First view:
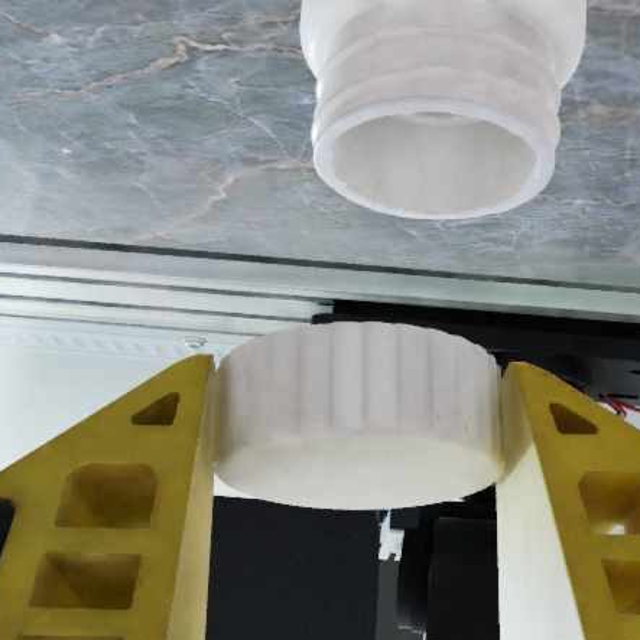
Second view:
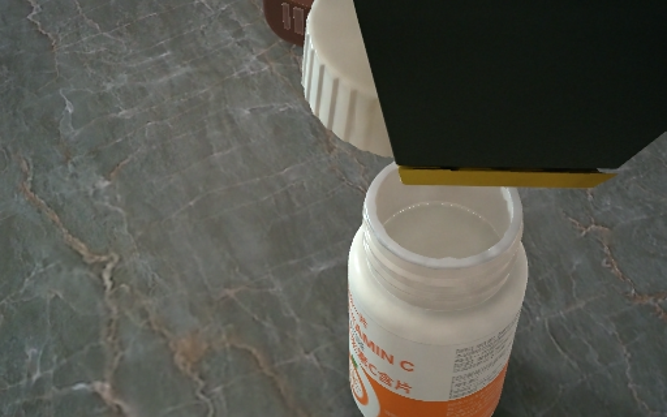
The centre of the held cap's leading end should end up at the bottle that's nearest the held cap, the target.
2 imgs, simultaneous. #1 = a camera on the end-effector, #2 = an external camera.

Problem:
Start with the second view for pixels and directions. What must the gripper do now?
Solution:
Swing the held cap's back end 6° to the left and 3° away from the viewer, pivoting on its leading end. Move the held cap 11 mm to the right and 6 mm toward the viewer. Then push it straight on.
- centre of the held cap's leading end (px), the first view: (358, 379)
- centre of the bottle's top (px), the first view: (432, 168)
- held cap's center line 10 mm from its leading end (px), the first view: (358, 444)
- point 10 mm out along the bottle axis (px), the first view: (429, 230)
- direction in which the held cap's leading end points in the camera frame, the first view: [0.00, -0.92, 0.39]
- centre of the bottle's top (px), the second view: (443, 204)
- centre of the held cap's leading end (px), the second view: (401, 82)
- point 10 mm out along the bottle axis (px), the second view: (447, 174)
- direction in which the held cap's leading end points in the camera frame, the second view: [-0.08, 0.60, 0.80]
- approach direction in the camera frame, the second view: [0.02, 0.65, 0.76]
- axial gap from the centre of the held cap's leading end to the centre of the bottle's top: 31 mm
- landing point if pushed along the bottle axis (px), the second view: (397, 182)
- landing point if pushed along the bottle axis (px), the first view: (373, 192)
